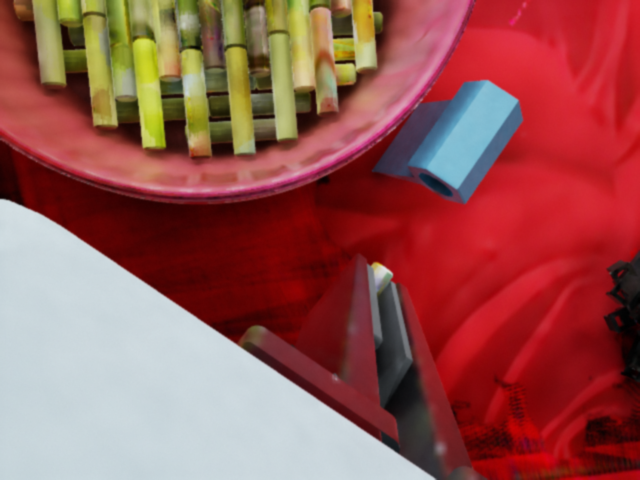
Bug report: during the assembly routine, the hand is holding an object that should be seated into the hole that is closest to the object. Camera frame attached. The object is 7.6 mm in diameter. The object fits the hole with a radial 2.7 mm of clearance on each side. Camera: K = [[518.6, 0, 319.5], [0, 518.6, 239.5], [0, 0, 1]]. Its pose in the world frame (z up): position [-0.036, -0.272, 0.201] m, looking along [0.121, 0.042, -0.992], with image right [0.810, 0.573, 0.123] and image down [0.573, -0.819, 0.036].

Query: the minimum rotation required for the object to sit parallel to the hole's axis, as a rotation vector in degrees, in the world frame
[-1, 0, 0]
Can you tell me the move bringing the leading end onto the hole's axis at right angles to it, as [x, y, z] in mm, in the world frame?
[-2.2, 0.0, 2.2]
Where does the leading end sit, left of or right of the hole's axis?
Right
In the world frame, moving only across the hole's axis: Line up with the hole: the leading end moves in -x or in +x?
-x
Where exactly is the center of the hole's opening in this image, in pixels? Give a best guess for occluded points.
(435, 184)
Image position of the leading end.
(384, 267)
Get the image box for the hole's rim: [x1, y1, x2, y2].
[418, 173, 452, 196]
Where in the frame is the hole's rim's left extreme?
(418, 173)
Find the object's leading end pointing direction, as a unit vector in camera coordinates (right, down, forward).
[0.58, -0.81, 0.02]
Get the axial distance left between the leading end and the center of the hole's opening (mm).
30.8 mm
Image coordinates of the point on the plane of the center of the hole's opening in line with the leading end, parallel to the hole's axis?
(438, 189)
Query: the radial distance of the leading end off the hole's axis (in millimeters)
3.2 mm
